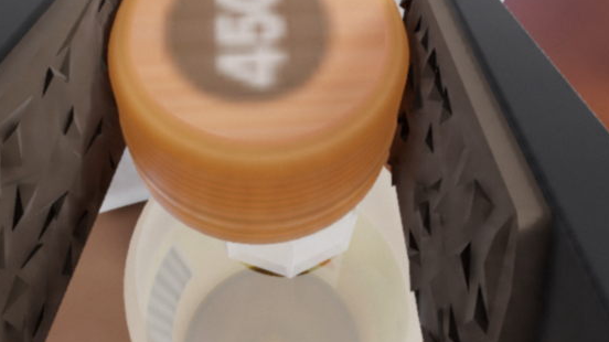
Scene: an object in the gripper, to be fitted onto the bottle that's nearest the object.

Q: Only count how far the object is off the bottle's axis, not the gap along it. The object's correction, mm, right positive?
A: 4 mm
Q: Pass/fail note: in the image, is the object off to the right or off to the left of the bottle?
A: Off to the left
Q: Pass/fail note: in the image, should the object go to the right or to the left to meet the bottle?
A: To the right
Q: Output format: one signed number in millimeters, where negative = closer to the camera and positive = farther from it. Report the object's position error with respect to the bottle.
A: -4
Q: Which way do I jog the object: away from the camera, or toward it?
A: away
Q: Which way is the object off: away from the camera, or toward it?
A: toward
